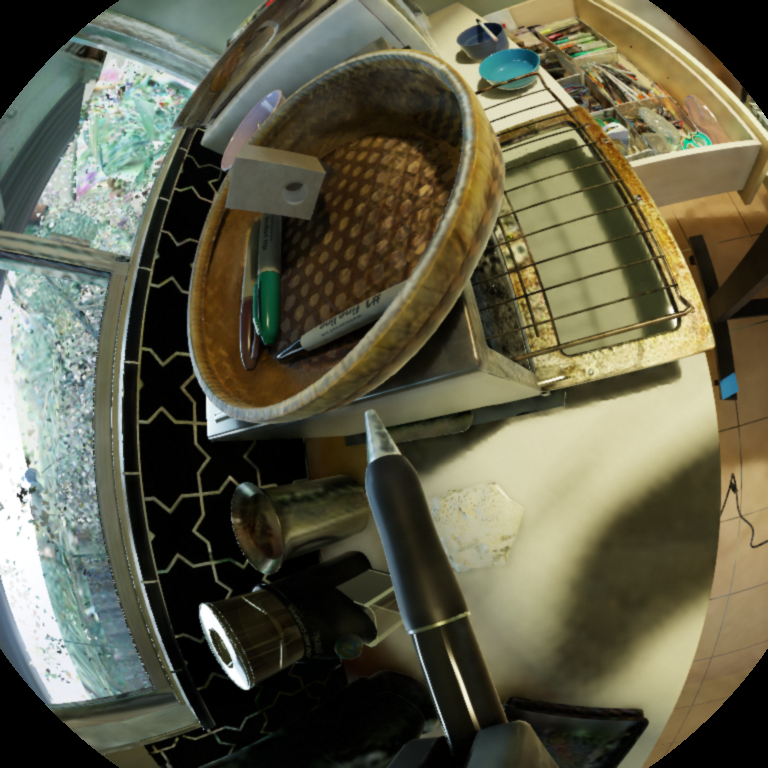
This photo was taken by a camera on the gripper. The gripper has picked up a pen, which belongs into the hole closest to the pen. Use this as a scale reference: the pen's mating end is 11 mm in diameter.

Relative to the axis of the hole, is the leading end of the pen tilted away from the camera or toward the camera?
away
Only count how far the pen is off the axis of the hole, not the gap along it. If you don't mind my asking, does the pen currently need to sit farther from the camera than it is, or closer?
closer
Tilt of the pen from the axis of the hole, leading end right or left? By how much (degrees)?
0°
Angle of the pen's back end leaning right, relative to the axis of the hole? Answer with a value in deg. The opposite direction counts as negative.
0
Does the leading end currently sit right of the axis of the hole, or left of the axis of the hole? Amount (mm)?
right, 6.3 mm
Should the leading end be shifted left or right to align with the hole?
left
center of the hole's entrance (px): (295, 192)
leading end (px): (370, 413)
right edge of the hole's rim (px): (308, 189)
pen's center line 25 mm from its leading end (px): (400, 509)
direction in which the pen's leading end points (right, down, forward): [-0.26, -0.69, 0.68]
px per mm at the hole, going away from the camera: 1.5
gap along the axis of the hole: 158.3 mm
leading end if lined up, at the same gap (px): (339, 407)
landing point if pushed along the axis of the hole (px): (307, 198)
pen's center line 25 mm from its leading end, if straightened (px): (402, 513)
